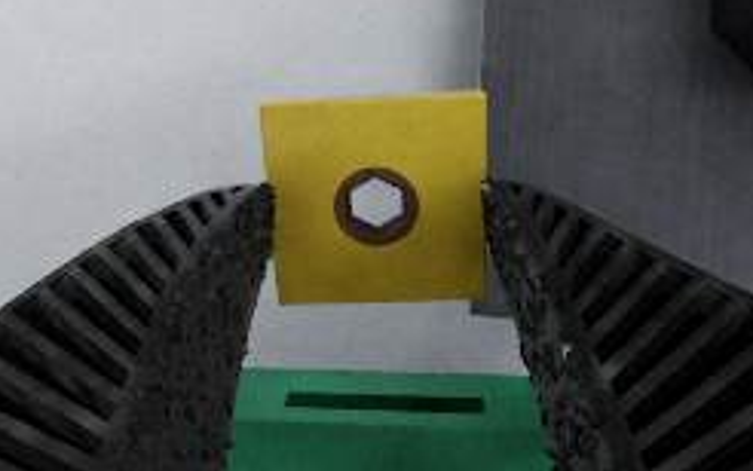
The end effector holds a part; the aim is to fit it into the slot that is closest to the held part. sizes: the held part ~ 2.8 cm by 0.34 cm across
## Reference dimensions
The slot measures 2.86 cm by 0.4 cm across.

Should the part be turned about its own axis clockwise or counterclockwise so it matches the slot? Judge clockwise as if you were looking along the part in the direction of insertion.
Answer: Clockwise

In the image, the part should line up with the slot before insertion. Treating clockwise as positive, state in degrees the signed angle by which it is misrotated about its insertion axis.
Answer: -5°

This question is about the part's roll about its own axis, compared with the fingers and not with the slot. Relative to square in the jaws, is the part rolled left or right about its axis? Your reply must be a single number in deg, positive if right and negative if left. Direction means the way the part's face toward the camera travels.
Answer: +1

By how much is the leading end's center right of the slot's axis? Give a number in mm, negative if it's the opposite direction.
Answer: 0

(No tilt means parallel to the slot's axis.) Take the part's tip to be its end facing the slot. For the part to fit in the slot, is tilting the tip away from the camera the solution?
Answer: No

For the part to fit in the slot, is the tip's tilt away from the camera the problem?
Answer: Yes

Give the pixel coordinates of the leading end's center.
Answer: (380, 297)

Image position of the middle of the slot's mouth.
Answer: (383, 402)

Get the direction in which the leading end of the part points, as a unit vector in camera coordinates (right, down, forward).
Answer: [0.06, 0.94, 0.33]

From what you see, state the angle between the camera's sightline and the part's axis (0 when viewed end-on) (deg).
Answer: 61°

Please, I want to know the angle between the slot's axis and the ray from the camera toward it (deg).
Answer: 57°

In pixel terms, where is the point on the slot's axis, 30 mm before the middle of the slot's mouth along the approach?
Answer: (375, 204)

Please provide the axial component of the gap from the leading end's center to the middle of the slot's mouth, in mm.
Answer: 17 mm

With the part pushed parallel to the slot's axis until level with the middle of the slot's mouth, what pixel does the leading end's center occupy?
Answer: (385, 403)

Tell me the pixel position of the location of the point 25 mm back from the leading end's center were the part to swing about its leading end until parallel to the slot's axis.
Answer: (373, 118)
